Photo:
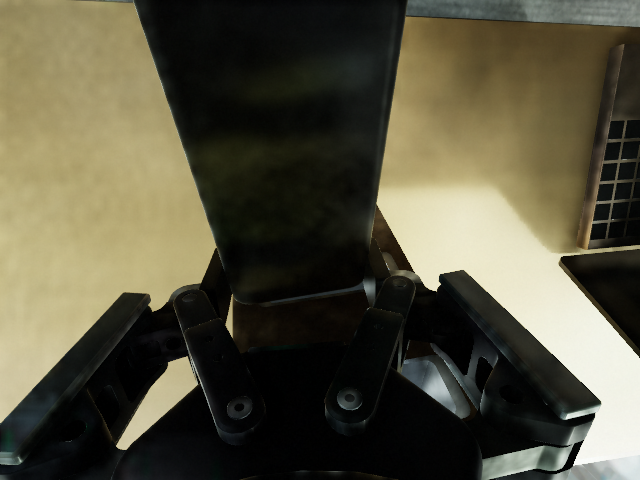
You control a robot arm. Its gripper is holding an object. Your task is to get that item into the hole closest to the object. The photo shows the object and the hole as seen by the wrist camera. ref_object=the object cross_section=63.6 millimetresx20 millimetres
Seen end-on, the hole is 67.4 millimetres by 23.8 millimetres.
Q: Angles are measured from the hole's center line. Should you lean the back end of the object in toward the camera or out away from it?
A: away

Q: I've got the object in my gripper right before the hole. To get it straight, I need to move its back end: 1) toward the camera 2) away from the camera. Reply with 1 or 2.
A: 2

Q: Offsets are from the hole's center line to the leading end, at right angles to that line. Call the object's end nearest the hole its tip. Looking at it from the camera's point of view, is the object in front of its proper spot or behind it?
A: front

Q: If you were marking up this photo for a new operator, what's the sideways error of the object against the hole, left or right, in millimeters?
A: Left, 15.9 mm

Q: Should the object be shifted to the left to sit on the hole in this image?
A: No
